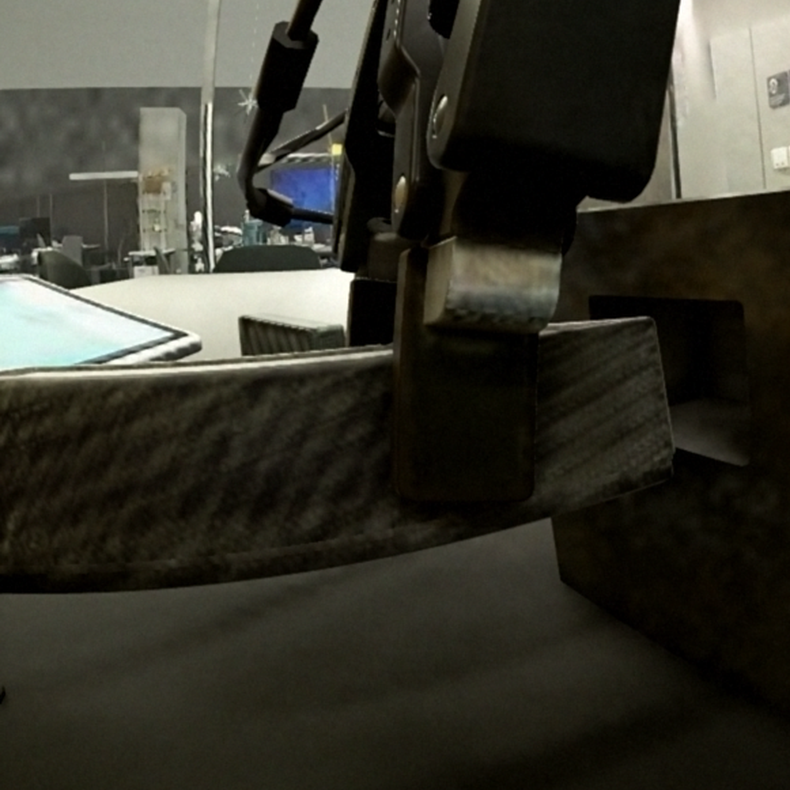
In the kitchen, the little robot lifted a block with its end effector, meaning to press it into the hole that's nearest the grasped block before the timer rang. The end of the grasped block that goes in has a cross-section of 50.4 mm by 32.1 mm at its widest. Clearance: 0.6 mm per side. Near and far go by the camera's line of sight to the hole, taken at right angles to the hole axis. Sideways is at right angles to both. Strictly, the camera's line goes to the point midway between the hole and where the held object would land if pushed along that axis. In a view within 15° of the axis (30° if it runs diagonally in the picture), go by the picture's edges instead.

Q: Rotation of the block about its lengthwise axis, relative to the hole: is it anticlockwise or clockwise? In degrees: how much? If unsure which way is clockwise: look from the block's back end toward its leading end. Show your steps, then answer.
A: Across its leading end, its midline runs from (594, 319) to (616, 457)
Matched to the hole, that would run from (598, 319) to (612, 455)
So it's rolled about 6° anticlockwise
Answer: 6° anticlockwise
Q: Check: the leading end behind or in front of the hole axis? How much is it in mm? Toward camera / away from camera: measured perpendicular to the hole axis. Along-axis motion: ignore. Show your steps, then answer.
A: Leading end at (605, 389), hole at (660, 371)
Gap along the axis ≈ 8.9 mm
Pushed straight in, it lands at (638, 381)
Its miss has a component of 24.0 px away from the viewer
Scale that way ≈ 2.7 px/mm
Offset = 24.0 / 2.7 = 8.9 mm
Answer: 8.9 mm behind
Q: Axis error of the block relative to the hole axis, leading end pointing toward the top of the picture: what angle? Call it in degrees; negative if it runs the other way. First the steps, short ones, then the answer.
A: Leading end at (605, 389)
50 mm back along its center line: (378, 432)
If it were straight, that would be at (381, 434)
The difference has a component of 2.6 px toward the top of the picture
At about 5.45 px/mm, that's 2.6 / 5.45 = 0.5 mm
Its back end leans asin(0.5 / 50) = 1° that way, so its leading end points toward the bottom of the picture
Answer: -1
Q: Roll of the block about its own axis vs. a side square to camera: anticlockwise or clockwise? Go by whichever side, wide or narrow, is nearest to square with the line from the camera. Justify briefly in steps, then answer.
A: Across its leading end, its midline runs from (594, 319) to (616, 457)
Square to the camera, that would run from (588, 320) to (623, 458)
So it's rolled about 10° clockwise
Answer: clockwise
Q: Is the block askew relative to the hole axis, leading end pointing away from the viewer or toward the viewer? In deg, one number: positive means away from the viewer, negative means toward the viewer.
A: -3
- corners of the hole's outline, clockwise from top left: (587, 291), (742, 301), (753, 469), (599, 422)
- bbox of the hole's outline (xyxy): [587, 291, 753, 469]
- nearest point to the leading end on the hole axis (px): (626, 380)
